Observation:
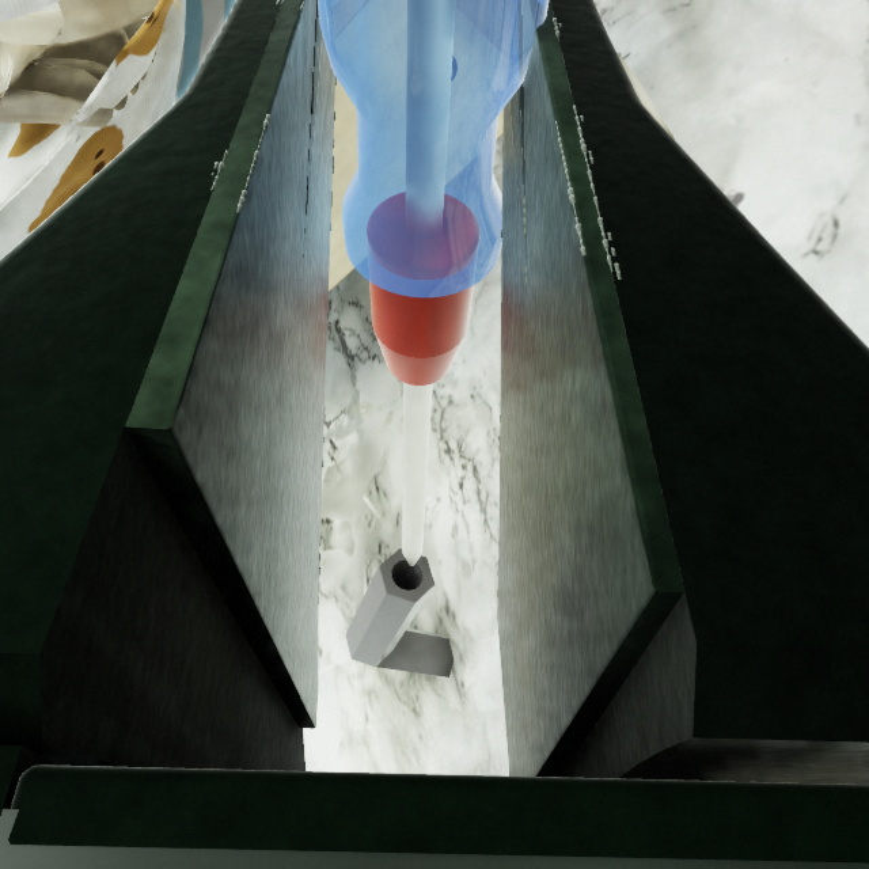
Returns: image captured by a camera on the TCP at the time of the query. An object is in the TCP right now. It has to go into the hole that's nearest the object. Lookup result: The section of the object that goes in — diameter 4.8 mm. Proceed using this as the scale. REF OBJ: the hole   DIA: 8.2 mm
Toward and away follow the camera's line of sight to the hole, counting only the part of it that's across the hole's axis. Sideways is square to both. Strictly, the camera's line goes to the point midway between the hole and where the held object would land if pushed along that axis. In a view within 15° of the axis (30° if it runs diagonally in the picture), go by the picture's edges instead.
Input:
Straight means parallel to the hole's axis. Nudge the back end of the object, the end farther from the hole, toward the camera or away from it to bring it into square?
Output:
Away from it

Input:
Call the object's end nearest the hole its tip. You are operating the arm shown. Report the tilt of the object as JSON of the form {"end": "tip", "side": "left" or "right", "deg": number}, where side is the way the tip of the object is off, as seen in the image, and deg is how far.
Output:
{"end": "tip", "side": "right", "deg": 10.1}

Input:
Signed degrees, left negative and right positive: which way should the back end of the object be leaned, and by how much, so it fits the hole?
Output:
+10.1°

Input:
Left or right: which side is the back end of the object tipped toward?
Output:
Left
